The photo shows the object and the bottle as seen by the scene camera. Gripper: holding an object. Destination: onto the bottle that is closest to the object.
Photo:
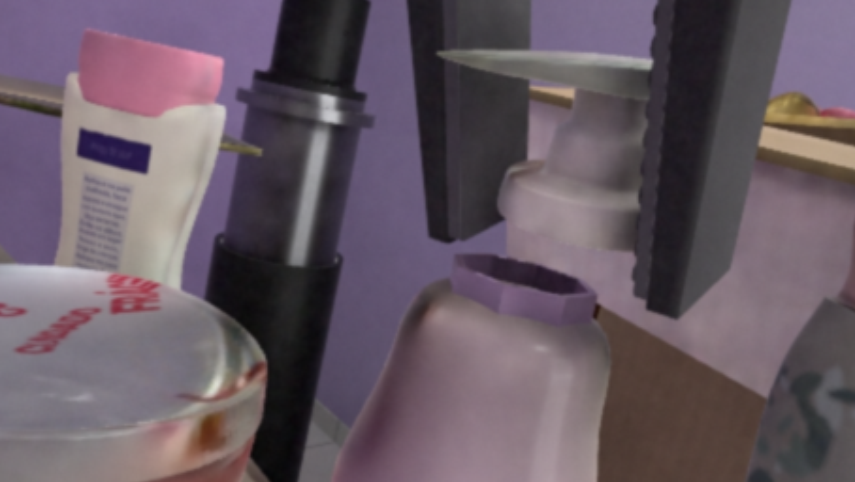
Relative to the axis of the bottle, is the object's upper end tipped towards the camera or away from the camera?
Towards

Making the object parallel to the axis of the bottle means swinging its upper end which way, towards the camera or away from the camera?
Away

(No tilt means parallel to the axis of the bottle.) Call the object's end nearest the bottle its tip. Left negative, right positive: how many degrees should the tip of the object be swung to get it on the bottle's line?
-4°

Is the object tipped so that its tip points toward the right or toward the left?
Its tip points toward the right.

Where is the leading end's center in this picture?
(585, 222)

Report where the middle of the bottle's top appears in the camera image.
(523, 272)

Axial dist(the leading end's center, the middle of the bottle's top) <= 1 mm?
No

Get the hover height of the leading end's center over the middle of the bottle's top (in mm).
11.6 mm

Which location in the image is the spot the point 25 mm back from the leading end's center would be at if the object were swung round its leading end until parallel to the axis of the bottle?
(621, 79)

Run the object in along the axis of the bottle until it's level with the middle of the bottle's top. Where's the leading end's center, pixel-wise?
(569, 285)
